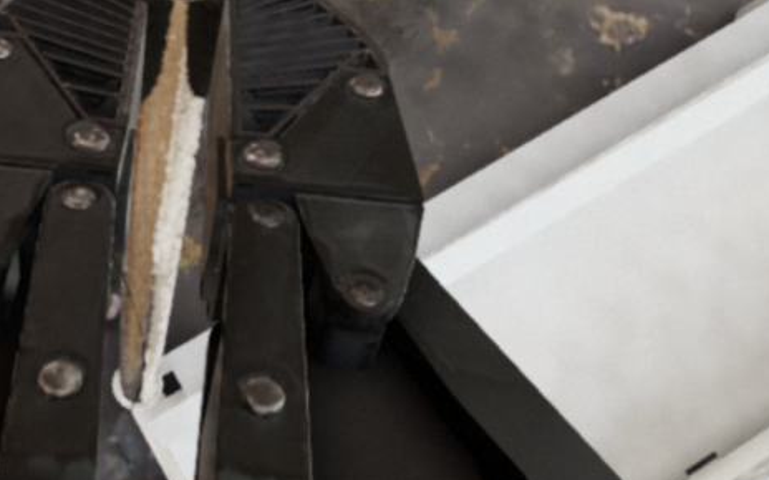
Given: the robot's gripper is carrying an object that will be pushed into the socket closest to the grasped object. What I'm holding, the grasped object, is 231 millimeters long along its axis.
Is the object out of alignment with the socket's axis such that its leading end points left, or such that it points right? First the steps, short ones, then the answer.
Leading end at (137, 383)
50 mm back along its center line: (142, 341)
If it were straight, that would be at (135, 381)
The difference has a component of 6.0 px right
At about 2.91 px/mm, that's 6.0 / 2.91 = 2.1 mm
Its back end leans asin(2.1 / 50) = 2° that way, so its leading end points left
Final answer: Left

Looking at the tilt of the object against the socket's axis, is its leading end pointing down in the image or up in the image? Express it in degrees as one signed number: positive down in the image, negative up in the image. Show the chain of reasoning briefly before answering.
Leading end at (137, 383)
50 mm back along its center line: (142, 341)
If it were straight, that would be at (135, 381)
The difference has a component of 40.1 px up in the image
At about 2.97 px/mm, that's 40.1 / 2.97 = 13.5 mm
Its back end leans asin(13.5 / 50) = 16° that way, so its leading end points down in the image
Final answer: 16

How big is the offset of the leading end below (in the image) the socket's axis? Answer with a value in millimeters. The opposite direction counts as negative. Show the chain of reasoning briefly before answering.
Leading end at (137, 383), socket at (137, 384)
Gap along the axis ≈ 3.6 mm
Pushed straight in, it lands at (137, 383)
Its miss has a component of 1.0 px up in the image
Scale that way ≈ 2.55 px/mm
Offset = 1.0 / 2.55 = 0.4 mm
Final answer: -0.4
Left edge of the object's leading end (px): (118, 382)
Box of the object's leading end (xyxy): [118, 364, 157, 402]
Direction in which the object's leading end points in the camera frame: [-0.07, 0.50, 0.87]
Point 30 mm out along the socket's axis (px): (136, 383)
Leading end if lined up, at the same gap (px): (137, 384)
